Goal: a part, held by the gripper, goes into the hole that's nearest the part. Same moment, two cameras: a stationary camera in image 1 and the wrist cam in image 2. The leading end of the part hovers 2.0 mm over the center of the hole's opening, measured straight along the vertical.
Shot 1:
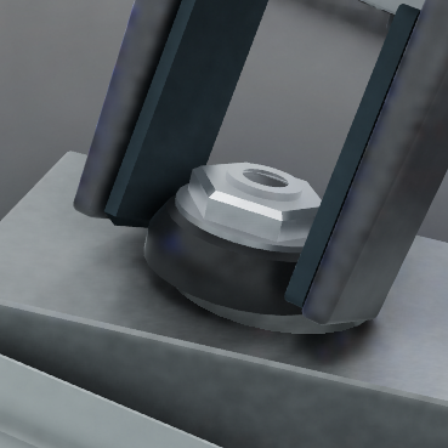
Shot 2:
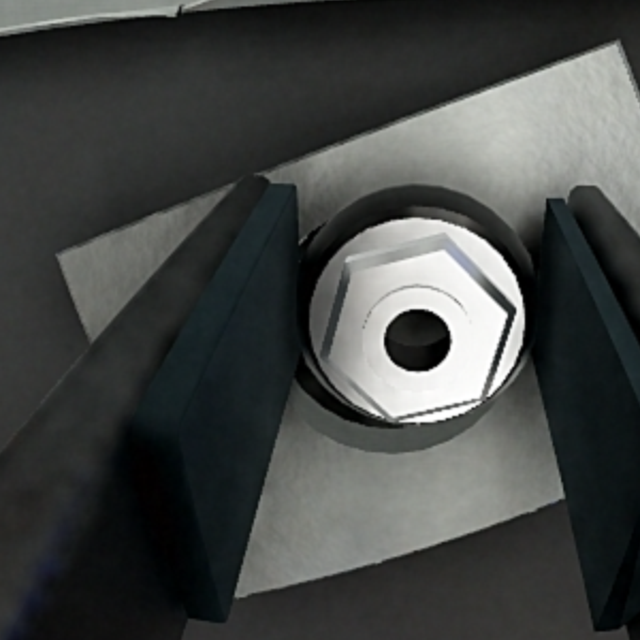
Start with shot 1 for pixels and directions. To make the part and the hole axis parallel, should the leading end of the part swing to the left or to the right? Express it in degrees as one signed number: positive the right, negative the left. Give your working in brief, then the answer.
Leading end at (242, 269)
10 mm back along its center line: (257, 209)
If it were straight, that would be at (254, 210)
The difference has a component of 2.8 px to the right
At about 6.83 px/mm, that's 2.8 / 6.83 = 0.4 mm
Its tail end leans asin(0.4 / 10) = 2° that way, so its leading end points to the left
=> 2
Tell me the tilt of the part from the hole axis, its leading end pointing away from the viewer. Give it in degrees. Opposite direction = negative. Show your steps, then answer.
If it were straight, the part would be seen about 64° from end-on
It's seen about 67° from end-on
Its tail end leans 67 - 64 = 3° away from the viewer, so its leading end points toward the viewer
=> -3
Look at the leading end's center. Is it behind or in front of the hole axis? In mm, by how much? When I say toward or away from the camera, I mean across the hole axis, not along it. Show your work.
Shot 1: leading end at (242, 269), hole at (273, 279)
Shot 2: leading end at (416, 302), hole at (390, 335)
Let g be the gap along the axis, d the offset away from shot 1's camera, and s the offset to the right in shot 1
s ≈ -4.9 mm
In shot 1 it looks 0.5 mm out along the axis: 0.9 g + 0.44 d + 0.01 s = 0.5
In shot 2 it looks -4.2 mm out along the axis: 0.25 g + 0.86 d + 0.45 s = -4.2
Solving: g = 2.0 mm, d = -2.9 mm
=> 2.9 mm in front
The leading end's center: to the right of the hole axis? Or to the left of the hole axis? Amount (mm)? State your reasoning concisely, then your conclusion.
Leading end at (242, 269), hole at (273, 279)
Gap along the axis ≈ 2.0 mm
Pushed straight in, it lands at (240, 281)
Its miss has a component of 32.1 px to the left
Scale that way ≈ 6.56 px/mm
Offset = 32.1 / 6.56 = 4.9 mm
=> 4.9 mm left
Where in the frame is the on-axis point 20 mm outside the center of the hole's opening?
(298, 160)
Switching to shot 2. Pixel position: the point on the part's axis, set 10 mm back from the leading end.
(417, 326)
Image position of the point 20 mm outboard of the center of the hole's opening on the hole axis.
(387, 384)
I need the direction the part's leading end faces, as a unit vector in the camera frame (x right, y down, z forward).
[0.00, -0.07, 1.00]
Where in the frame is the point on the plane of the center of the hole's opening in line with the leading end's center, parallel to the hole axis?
(415, 299)
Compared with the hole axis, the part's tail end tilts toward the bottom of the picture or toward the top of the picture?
down
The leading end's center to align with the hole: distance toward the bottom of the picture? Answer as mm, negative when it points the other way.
4.7
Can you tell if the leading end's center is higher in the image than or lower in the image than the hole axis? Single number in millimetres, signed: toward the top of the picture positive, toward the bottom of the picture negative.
4.7
